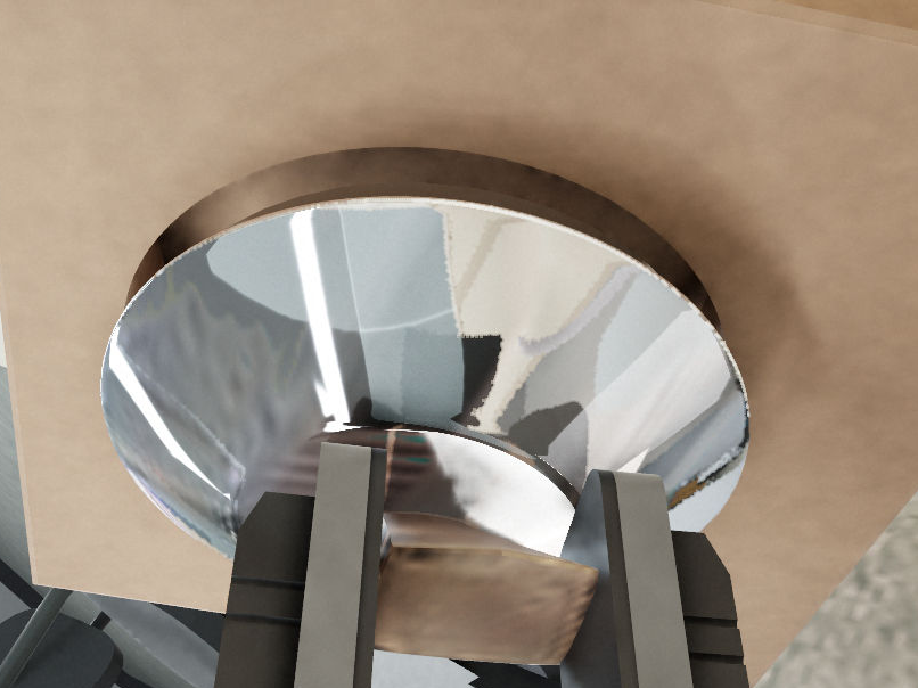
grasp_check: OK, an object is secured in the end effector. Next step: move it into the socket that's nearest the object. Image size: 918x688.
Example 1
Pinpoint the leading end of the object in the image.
(426, 399)
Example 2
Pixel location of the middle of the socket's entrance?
(421, 380)
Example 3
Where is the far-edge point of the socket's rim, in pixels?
(406, 542)
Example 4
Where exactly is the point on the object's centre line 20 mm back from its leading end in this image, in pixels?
(413, 528)
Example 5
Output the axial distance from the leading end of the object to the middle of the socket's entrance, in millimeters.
10.2
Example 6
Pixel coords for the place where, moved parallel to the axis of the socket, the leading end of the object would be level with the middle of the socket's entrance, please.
(432, 339)
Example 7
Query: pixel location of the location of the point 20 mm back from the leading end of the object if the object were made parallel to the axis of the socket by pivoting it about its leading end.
(413, 530)
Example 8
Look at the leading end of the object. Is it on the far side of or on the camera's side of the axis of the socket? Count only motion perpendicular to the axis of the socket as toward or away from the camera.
Camera's side
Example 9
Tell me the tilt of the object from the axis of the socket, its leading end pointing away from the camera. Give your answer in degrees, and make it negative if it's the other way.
1
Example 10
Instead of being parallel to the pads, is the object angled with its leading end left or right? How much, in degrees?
3° right
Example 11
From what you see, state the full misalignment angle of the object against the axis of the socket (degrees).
1
